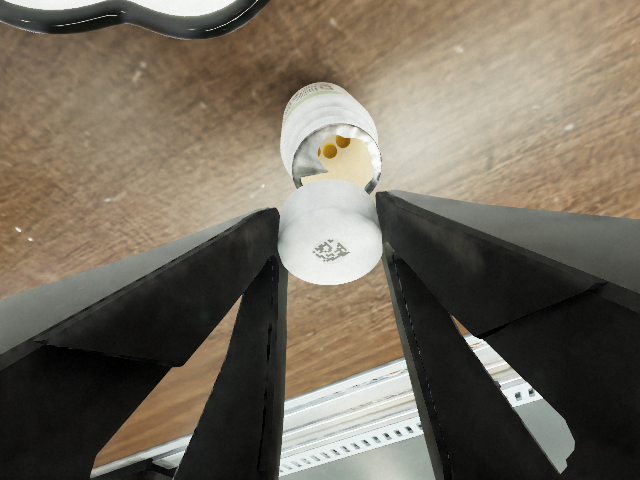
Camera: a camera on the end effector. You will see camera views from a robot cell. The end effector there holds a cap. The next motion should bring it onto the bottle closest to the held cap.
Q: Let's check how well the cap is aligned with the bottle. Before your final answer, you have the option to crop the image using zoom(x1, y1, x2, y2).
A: zoom(200, 100, 460, 360)
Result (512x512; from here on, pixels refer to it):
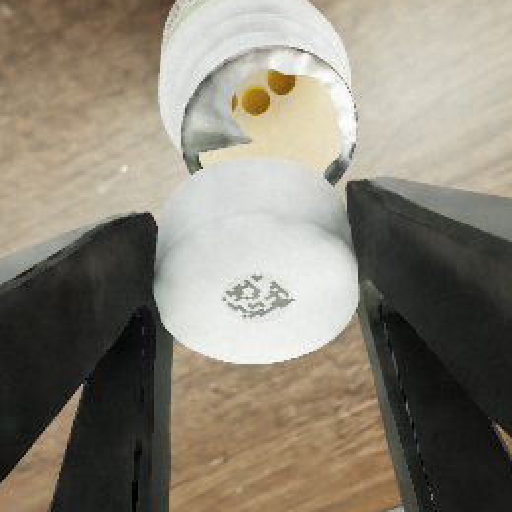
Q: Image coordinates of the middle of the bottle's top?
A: (270, 140)
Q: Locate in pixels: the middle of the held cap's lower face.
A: (253, 238)
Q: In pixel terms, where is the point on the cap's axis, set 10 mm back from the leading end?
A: (256, 288)
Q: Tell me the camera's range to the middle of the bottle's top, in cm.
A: 7.4 cm
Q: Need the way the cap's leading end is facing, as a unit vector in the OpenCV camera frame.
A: [-0.02, -0.66, 0.75]
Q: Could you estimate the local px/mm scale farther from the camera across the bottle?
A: 7.5
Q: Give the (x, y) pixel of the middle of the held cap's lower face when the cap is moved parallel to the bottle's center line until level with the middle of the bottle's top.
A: (251, 229)
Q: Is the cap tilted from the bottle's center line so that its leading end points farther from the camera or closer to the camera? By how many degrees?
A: Closer, 6°
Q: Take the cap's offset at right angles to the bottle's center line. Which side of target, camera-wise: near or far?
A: Far.
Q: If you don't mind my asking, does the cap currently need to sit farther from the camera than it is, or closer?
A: closer
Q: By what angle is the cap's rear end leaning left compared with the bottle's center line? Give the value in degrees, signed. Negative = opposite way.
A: 5
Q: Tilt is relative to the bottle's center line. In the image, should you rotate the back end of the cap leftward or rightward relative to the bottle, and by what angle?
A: Rightward, 5°
